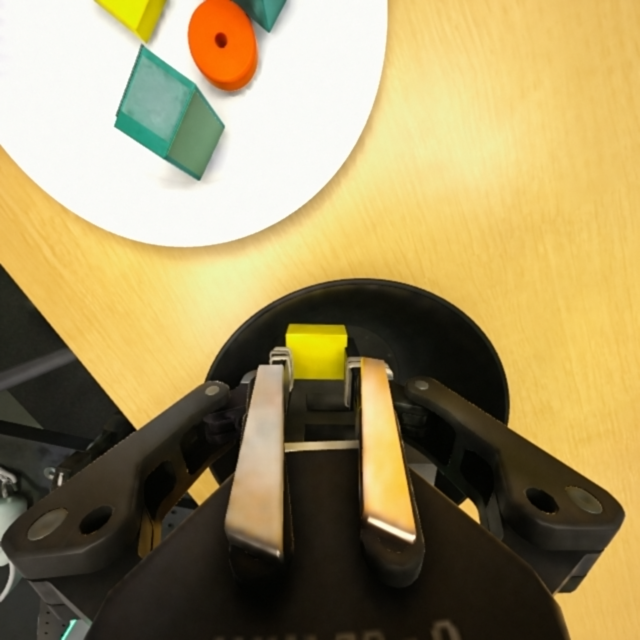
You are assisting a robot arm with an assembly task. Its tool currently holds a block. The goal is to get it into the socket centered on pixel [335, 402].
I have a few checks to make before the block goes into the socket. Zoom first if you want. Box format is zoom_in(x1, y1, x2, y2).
zoom_in(220, 290, 430, 500)
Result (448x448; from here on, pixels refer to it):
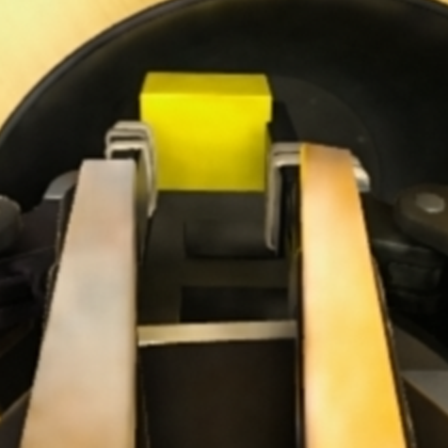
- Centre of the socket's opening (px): (245, 239)
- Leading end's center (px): (206, 175)
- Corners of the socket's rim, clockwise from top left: (184, 219), (302, 221), (314, 260), (181, 259)
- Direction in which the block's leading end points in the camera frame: [-0.02, 0.94, 0.35]
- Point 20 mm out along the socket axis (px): (248, 179)
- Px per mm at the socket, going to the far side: 1.9
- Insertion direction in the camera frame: [-0.02, 0.96, 0.26]
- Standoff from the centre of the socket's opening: 24 mm
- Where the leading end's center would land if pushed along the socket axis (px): (204, 251)
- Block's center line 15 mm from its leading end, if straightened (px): (207, 125)

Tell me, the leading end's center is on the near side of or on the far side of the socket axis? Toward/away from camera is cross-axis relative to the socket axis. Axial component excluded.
Near side

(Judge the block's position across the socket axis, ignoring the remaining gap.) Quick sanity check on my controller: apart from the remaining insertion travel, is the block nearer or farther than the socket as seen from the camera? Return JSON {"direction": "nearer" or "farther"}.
{"direction": "nearer"}

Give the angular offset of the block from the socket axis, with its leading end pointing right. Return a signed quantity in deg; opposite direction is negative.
0

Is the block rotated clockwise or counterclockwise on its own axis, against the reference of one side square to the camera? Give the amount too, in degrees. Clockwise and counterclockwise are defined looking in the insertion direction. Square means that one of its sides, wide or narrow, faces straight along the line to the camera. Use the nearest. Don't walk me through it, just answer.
0 degrees

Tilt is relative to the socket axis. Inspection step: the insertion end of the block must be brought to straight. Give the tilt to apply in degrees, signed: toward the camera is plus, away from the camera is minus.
5°

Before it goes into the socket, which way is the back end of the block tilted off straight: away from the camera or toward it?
The back end is tilted 5° toward the camera.
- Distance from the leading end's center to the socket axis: 14 mm
